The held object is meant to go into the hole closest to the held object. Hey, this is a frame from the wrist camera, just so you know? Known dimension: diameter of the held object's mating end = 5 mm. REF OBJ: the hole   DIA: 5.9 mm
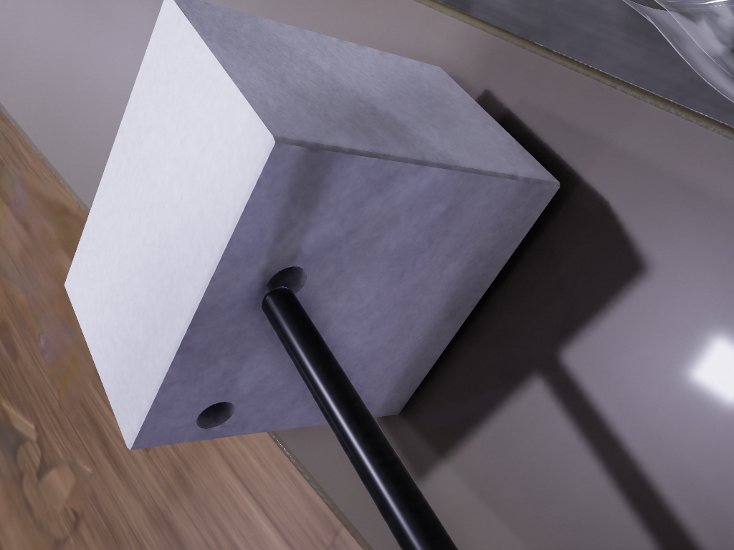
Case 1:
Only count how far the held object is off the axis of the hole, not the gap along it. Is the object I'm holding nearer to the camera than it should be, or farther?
It's nearer than it should be.
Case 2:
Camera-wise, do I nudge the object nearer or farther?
farther
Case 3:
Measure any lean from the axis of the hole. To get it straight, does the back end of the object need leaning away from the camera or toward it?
Toward the camera
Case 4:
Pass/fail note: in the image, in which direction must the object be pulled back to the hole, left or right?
Right
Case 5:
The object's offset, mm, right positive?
-2.1 mm
